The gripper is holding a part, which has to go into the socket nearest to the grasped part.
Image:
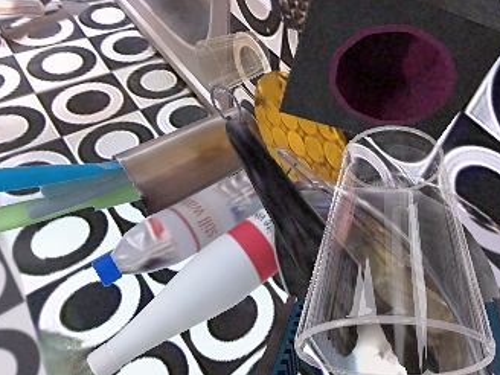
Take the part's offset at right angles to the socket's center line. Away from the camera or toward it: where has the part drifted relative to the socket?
Away from it
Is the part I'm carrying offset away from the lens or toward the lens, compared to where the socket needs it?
It's offset away from the lens.
